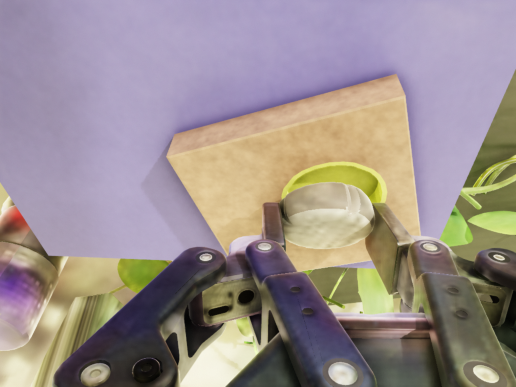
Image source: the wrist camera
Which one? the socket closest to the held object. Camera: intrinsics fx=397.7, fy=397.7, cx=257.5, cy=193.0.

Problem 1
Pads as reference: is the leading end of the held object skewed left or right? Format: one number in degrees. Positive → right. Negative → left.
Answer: 0
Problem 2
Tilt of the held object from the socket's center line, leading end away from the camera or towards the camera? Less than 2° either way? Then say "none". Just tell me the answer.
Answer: Towards
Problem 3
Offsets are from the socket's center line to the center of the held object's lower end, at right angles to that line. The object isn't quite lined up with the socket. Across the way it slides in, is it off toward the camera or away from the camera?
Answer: toward
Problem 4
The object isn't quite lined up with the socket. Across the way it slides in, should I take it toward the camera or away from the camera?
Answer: away
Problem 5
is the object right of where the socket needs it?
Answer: no
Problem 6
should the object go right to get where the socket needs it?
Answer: yes
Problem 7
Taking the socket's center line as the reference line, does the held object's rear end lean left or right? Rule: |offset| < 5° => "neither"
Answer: neither
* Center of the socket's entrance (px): (333, 198)
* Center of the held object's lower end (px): (321, 202)
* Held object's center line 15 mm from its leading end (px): (325, 232)
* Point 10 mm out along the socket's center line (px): (335, 214)
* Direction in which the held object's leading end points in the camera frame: [0.00, -0.82, 0.58]
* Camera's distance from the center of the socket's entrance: 18.0 cm
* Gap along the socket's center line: 5.2 mm
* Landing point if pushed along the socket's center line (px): (321, 194)
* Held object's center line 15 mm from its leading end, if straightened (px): (324, 227)
